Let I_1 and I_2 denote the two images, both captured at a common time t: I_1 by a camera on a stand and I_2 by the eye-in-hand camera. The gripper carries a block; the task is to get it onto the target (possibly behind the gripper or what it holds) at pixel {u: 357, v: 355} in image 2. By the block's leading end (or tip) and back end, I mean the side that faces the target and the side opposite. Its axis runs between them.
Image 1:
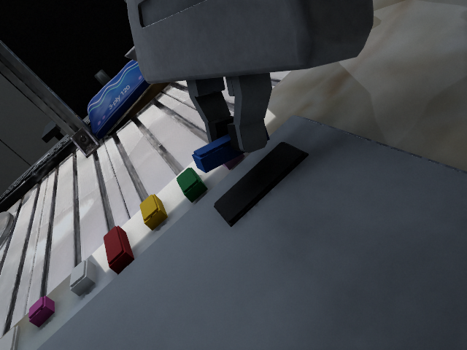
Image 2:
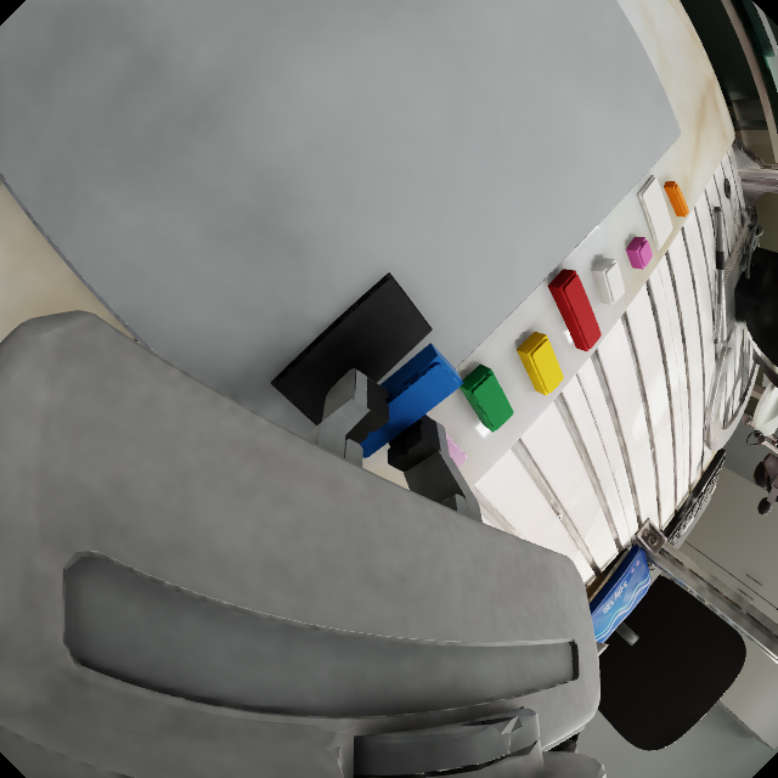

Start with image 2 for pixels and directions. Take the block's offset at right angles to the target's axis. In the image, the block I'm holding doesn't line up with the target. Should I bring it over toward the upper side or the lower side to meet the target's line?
upper
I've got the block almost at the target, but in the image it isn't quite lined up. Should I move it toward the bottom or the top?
top
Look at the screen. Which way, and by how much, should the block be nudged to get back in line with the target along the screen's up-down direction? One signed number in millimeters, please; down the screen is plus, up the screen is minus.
-12.7 mm
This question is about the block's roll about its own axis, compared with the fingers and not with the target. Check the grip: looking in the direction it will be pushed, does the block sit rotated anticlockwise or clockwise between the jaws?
It sits rotated clockwise between the jaws.
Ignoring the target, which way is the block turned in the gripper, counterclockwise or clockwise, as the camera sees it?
It's turned clockwise in the gripper.
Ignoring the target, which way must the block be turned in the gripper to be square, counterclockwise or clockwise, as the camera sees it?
It must be turned counterclockwise in the gripper.
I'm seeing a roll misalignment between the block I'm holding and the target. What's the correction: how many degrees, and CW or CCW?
6° CW
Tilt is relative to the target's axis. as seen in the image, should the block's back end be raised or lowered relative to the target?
it should be raised.
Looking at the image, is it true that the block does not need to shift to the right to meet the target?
Yes
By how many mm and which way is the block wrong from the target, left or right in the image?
9.3 mm right
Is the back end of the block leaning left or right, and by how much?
Left, 12°
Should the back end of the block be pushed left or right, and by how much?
Right, 12°
